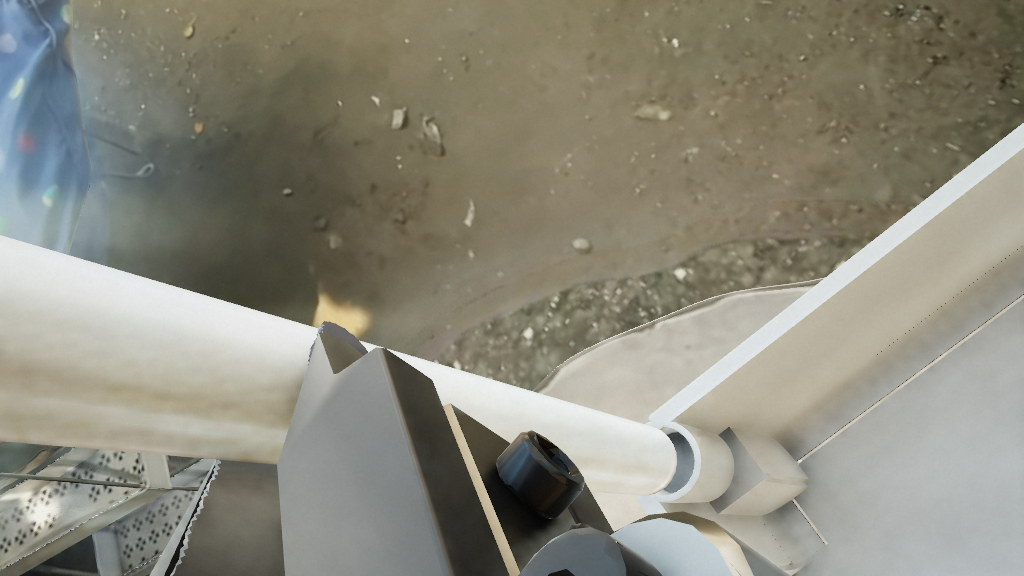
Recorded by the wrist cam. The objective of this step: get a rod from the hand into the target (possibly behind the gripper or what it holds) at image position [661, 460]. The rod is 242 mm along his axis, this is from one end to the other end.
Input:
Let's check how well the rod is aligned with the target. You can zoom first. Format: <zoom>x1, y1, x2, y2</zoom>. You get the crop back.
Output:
<zoom>540, 336, 780, 576</zoom>
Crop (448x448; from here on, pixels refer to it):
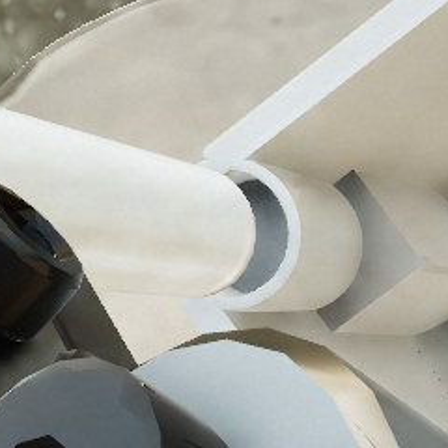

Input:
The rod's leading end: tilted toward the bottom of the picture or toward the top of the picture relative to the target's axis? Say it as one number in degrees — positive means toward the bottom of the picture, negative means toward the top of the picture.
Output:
1

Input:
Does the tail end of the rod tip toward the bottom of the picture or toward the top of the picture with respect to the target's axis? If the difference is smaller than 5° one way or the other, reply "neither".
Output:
neither

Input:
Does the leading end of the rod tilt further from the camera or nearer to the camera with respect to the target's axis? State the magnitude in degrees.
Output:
1° further

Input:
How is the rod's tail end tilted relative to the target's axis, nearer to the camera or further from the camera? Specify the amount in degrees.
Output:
1° nearer

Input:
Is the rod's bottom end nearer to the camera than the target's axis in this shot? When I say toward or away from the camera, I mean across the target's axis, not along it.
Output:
yes

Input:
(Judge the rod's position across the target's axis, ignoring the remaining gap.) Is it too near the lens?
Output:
Yes

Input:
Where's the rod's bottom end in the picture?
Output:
(194, 232)

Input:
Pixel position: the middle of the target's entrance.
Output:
(226, 232)

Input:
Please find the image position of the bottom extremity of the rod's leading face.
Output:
(186, 297)

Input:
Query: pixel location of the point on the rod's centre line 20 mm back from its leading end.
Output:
(133, 220)

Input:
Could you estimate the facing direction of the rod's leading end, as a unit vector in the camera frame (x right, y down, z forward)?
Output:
[0.43, 0.21, 0.88]

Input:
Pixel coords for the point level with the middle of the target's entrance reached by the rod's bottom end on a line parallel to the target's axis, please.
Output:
(242, 238)
